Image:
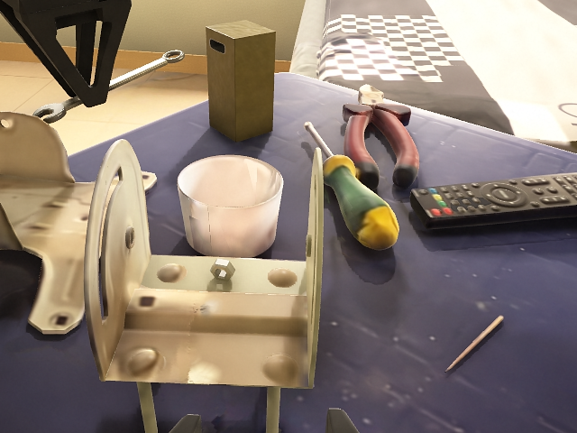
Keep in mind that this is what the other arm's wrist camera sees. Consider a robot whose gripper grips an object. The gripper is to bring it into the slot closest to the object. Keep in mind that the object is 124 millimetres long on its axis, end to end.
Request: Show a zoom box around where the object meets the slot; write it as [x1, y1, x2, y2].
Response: [80, 0, 240, 160]
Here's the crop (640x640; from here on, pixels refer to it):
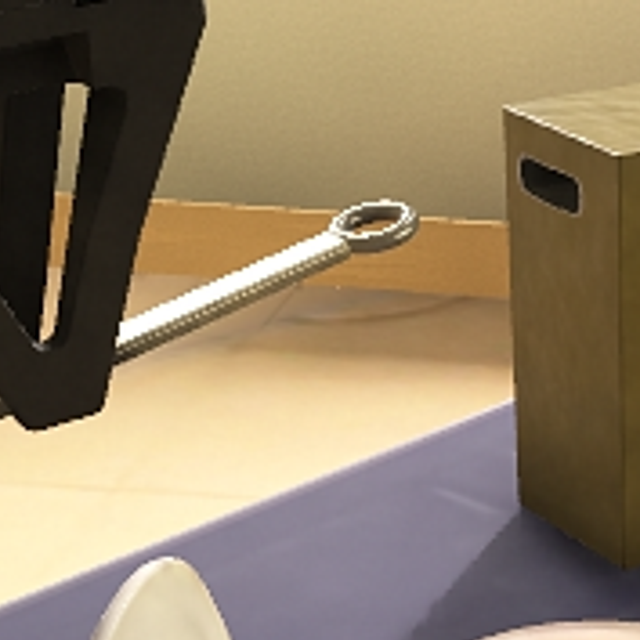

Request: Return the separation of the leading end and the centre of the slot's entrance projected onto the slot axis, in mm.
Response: 32.3 mm

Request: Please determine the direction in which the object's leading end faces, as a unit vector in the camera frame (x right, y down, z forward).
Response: [0.73, -0.51, 0.45]

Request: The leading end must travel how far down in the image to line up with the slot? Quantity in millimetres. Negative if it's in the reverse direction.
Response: 0.2

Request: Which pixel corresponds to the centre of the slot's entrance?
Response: (549, 186)

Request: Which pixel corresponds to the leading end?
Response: (412, 210)

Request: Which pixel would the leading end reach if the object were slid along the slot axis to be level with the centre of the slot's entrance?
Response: (549, 185)

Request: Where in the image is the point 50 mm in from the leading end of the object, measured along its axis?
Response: (191, 310)

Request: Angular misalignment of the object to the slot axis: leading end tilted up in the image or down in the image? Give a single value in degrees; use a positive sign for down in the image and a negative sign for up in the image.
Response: -12

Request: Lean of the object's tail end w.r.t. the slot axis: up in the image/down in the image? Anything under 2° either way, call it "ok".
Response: Down
